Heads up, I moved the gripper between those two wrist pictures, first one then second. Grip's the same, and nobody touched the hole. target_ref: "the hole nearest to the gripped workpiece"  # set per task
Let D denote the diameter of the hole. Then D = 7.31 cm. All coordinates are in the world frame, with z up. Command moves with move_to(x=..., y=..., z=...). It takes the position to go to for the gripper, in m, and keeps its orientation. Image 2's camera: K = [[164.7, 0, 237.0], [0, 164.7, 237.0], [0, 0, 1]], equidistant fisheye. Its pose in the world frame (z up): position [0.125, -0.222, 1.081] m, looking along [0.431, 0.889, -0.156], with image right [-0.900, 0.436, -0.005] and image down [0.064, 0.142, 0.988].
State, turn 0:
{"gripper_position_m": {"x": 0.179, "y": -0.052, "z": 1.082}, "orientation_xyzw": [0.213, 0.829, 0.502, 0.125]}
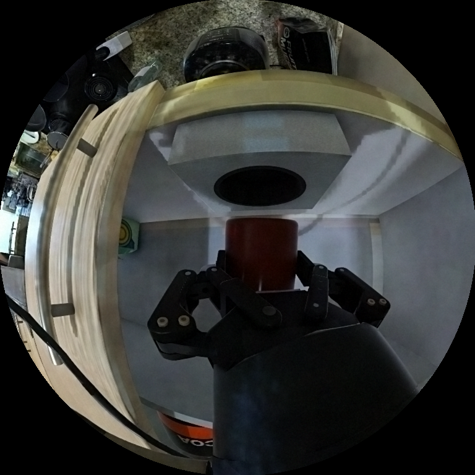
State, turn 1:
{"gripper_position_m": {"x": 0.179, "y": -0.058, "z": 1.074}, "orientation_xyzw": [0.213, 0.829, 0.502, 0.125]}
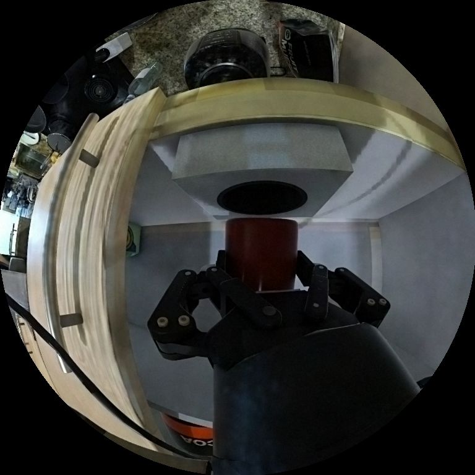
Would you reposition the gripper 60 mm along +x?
move_to(x=0.239, y=-0.058, z=1.074)

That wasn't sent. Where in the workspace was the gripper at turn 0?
{"x": 0.179, "y": -0.052, "z": 1.082}

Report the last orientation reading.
[0.213, 0.829, 0.502, 0.125]
